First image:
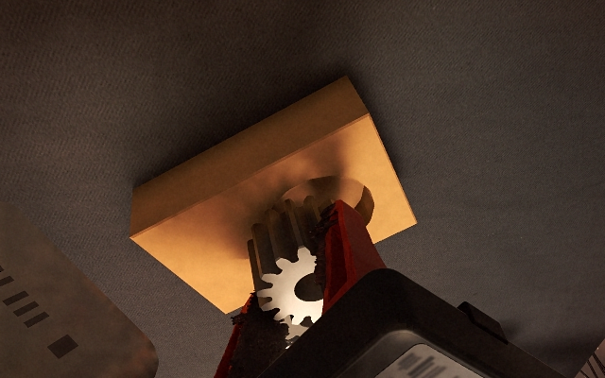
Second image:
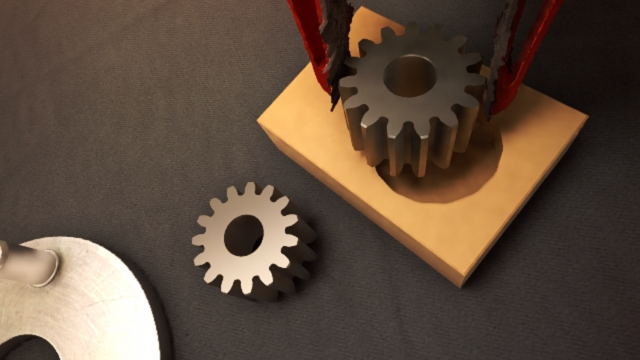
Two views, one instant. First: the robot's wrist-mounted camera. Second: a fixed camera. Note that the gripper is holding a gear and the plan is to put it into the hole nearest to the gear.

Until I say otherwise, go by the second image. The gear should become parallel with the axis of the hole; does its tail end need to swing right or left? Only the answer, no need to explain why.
left

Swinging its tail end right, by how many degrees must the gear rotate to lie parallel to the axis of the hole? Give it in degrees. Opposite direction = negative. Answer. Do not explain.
-4

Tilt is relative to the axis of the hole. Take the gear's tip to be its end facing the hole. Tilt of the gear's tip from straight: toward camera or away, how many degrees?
Toward, 3°

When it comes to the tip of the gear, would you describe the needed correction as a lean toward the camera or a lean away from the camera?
Away

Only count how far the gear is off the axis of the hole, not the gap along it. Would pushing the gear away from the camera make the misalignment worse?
Yes

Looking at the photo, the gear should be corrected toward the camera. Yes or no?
Yes
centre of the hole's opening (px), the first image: (321, 218)
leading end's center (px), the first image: (300, 237)
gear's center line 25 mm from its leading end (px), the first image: (315, 285)
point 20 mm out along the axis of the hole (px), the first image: (335, 256)
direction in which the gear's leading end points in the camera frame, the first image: [-0.21, -0.59, 0.78]
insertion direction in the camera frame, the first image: [-0.22, -0.66, 0.72]
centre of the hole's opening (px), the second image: (434, 143)
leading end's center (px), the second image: (408, 122)
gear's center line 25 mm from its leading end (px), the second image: (410, 76)
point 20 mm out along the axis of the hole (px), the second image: (433, 114)
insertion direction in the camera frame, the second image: [0.25, 0.37, 0.89]
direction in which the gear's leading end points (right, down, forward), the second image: [0.18, 0.42, 0.89]
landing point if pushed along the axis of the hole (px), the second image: (409, 129)
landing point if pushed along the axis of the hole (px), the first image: (298, 229)
